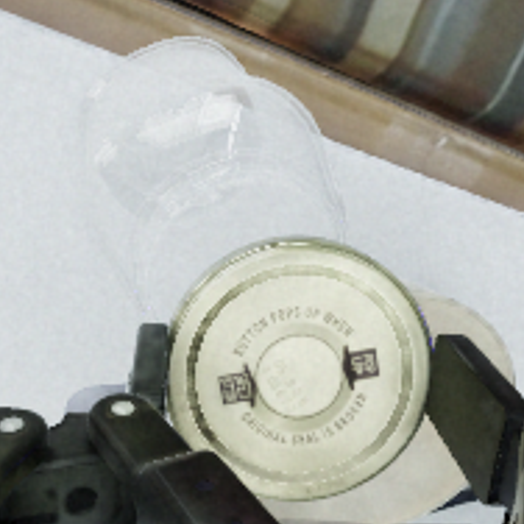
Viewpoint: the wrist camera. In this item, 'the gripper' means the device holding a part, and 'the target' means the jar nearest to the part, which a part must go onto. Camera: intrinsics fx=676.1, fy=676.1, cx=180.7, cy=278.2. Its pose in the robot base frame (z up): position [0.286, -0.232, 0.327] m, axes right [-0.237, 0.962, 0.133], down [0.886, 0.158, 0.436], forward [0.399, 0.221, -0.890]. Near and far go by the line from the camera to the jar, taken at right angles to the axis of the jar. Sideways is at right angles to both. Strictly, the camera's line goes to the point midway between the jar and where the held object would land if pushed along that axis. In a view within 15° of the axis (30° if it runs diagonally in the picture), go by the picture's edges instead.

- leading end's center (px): (292, 364)
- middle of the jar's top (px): (247, 280)
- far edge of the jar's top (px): (288, 360)
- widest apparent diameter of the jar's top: 219 px
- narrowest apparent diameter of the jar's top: 190 px
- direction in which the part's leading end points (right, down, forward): [-0.01, -0.18, 0.98]
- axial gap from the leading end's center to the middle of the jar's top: 15.5 mm
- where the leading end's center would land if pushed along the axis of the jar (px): (276, 334)
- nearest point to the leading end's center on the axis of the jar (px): (261, 308)
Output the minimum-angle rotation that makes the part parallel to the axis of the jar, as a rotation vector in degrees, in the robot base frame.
[-11, 14, 0]
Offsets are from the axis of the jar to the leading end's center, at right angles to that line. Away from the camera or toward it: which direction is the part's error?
Away from the camera.
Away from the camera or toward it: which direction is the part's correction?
Toward the camera.
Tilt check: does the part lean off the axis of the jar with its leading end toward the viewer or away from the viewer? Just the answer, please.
away
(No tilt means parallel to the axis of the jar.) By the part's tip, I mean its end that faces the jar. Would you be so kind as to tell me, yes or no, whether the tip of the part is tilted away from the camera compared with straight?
Yes
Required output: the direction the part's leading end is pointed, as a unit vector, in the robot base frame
[0.24, 0.18, -0.95]
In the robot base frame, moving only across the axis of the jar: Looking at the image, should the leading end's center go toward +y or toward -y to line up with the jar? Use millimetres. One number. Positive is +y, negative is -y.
-12.8
